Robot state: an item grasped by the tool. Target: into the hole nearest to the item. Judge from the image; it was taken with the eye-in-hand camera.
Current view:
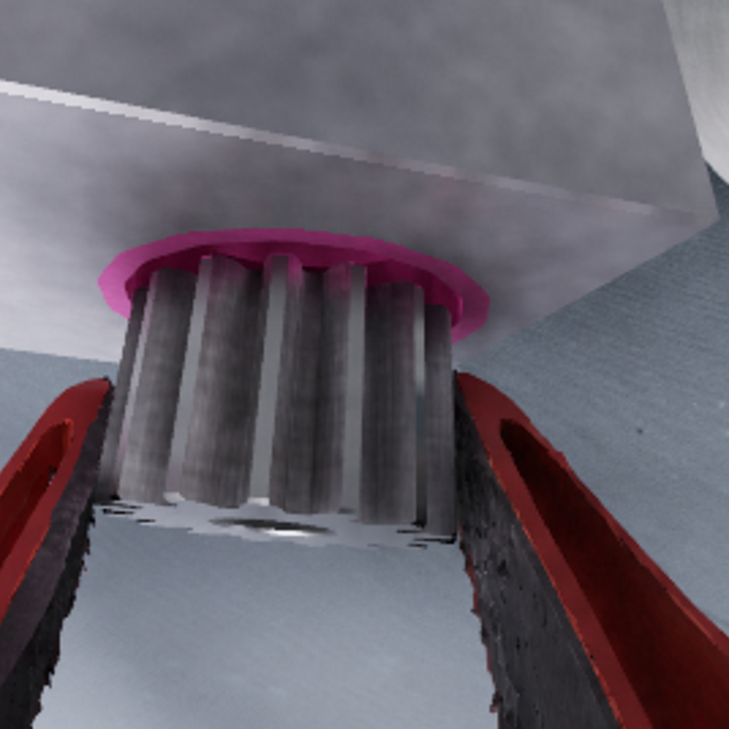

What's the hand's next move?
It's lined up and straight, so guide it straight in.

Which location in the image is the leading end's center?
[291, 315]

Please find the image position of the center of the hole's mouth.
[292, 309]

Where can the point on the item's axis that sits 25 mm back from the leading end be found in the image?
[274, 521]

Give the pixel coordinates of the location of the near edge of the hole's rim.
[296, 241]

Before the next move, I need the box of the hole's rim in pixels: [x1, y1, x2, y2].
[126, 241, 461, 356]

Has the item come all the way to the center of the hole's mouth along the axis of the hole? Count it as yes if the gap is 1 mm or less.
yes

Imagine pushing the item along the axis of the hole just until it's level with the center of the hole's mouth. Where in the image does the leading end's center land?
[291, 309]

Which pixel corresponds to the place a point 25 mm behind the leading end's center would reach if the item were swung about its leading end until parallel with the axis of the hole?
[278, 522]

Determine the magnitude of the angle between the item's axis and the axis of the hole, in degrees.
1°
